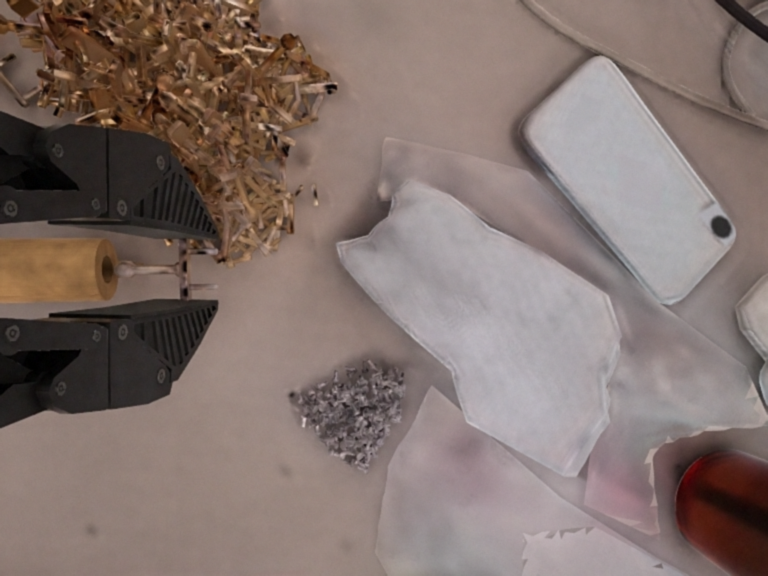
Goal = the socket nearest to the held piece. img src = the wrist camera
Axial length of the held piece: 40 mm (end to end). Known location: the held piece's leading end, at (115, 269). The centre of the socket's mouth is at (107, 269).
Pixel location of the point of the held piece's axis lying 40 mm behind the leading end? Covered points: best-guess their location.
(217, 269)
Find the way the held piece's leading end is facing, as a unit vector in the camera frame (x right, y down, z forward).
[-0.99, 0.02, -0.17]
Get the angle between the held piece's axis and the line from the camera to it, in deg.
70°
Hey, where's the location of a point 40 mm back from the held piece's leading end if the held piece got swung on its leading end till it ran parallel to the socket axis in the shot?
(217, 268)
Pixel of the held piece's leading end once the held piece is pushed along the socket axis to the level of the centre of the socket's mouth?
(109, 270)
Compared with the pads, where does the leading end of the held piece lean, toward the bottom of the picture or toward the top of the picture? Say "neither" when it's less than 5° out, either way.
neither
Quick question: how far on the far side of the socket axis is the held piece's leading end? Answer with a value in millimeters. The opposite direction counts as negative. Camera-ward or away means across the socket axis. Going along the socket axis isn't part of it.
1.9
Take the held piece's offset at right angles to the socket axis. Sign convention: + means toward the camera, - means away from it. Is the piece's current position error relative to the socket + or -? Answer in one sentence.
The error is -.
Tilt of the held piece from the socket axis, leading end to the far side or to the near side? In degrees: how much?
far side, 1°
